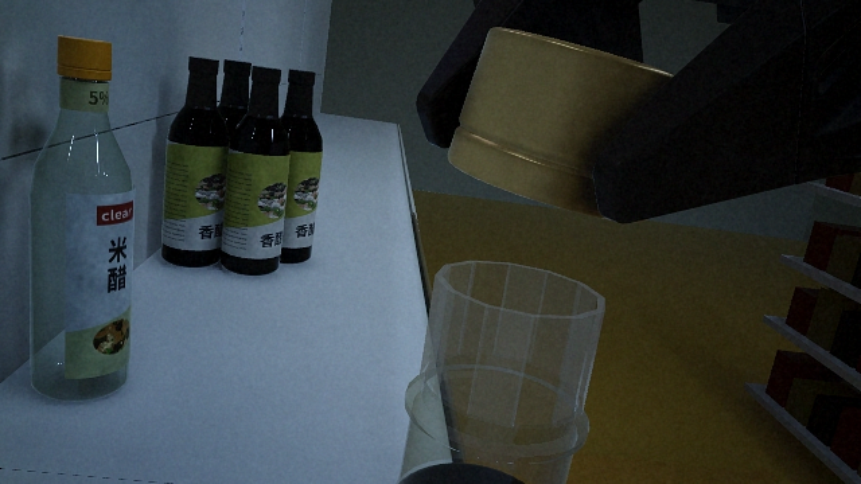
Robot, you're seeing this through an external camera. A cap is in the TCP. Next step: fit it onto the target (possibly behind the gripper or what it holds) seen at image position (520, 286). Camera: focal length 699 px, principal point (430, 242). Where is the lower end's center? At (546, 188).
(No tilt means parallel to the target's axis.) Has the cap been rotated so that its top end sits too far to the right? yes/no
yes
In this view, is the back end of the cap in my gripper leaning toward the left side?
No
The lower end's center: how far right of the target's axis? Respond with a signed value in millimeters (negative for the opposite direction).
+1.3
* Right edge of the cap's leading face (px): (650, 219)
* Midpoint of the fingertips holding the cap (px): (514, 165)
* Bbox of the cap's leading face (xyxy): [446, 157, 648, 224]
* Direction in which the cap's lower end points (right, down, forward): [-0.27, 0.93, 0.25]
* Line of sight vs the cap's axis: 82°
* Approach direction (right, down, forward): [-0.14, 0.96, 0.25]
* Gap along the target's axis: 19.3 mm
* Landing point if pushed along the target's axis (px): (527, 289)
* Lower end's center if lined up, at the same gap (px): (539, 186)
